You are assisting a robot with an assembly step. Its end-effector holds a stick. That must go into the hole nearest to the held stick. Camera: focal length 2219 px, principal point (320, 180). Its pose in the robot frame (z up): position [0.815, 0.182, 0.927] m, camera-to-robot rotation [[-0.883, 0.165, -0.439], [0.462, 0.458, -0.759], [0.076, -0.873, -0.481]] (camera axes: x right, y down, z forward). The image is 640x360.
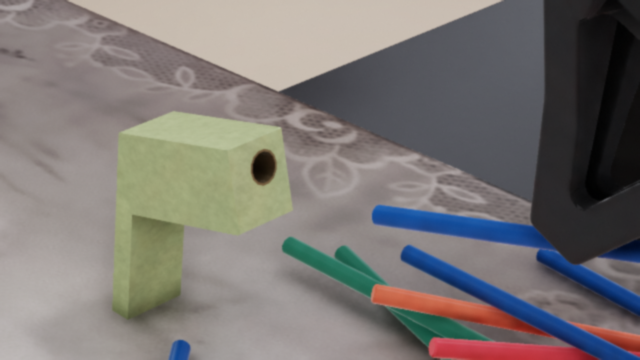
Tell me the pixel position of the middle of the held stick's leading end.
(376, 214)
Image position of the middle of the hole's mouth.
(263, 167)
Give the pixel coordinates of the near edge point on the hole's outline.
(252, 165)
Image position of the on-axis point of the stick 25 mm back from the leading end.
(466, 227)
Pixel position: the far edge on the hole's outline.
(274, 169)
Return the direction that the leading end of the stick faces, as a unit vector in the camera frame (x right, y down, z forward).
[-0.78, -0.10, 0.62]
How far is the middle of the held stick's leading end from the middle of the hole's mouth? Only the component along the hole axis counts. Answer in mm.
31.5 mm
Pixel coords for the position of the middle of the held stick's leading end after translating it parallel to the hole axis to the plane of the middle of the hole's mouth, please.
(279, 197)
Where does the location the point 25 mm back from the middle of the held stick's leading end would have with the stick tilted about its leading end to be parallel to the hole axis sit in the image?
(460, 229)
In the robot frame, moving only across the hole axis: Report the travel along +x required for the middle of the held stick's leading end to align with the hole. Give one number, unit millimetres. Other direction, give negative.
4.2
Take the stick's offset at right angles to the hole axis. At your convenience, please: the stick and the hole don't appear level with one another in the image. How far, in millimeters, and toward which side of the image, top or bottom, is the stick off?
Toward the bottom, 6.4 mm
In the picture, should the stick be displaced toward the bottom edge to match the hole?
No
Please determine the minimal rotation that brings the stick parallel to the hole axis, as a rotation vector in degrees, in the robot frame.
[0, 1, -5]
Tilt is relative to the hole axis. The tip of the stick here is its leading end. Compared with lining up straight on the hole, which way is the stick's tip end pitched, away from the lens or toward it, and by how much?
Toward the lens, 5°
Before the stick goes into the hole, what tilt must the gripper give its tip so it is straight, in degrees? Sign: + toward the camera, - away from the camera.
-5°
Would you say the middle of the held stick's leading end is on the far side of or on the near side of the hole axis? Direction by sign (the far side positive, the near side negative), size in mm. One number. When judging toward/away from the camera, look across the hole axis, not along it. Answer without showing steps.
7.0
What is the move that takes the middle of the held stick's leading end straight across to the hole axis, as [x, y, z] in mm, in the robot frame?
[4.2, -1.1, 8.4]
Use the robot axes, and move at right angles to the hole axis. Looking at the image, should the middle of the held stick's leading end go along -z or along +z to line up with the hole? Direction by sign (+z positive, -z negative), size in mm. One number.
8.4
